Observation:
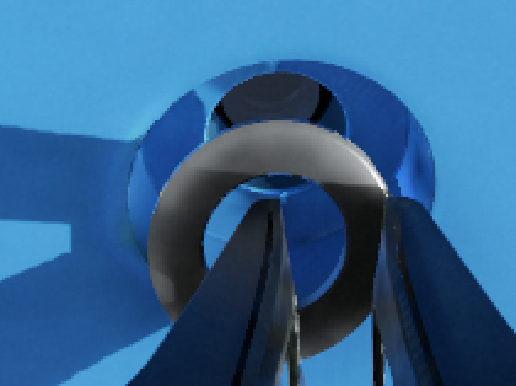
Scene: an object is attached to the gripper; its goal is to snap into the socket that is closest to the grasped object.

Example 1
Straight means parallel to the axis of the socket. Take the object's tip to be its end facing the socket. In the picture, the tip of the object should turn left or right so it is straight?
right

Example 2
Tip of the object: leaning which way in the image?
Left

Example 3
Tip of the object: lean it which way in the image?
Right

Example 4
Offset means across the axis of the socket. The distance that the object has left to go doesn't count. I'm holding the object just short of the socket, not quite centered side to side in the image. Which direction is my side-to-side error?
Leftward.

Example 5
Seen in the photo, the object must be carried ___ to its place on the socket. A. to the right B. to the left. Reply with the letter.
A

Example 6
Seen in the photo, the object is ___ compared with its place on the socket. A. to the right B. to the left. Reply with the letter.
B

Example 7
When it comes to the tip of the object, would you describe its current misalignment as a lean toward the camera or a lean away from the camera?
Away

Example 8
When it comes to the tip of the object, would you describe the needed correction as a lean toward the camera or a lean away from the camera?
Toward
